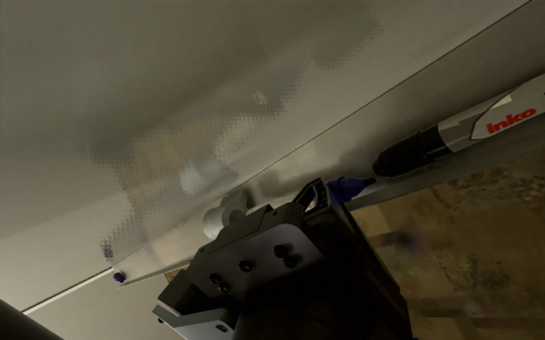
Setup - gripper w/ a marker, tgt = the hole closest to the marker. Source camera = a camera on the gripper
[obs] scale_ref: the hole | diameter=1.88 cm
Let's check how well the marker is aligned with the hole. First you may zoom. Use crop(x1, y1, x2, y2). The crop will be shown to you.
crop(180, 170, 280, 270)
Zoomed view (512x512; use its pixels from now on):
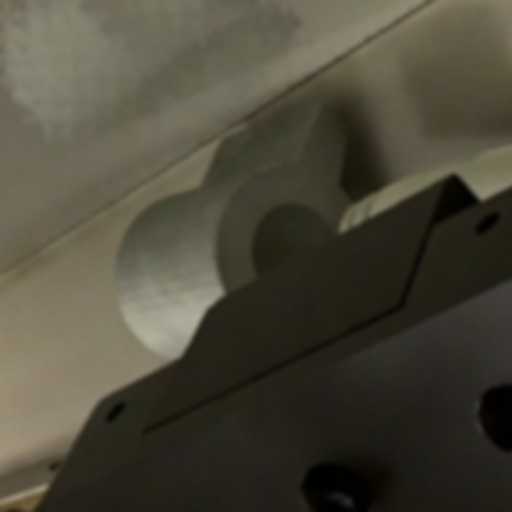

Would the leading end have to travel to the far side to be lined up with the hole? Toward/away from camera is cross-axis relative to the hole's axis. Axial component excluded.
No

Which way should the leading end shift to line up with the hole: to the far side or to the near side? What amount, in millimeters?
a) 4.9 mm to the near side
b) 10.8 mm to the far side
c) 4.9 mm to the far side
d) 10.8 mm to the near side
a

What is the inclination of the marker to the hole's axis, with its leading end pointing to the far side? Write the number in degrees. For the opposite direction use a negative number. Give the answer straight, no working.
-2.3

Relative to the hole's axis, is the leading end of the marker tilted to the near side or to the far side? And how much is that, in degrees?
2.3 degrees to the near side

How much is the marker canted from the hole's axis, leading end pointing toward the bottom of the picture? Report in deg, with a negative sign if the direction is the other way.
2.6
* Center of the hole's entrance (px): (295,253)
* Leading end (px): (367,237)
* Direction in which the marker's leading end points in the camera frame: [-0.65, 0.29, 0.70]
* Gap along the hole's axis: 16.4 mm
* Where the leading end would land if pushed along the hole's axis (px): (317,249)
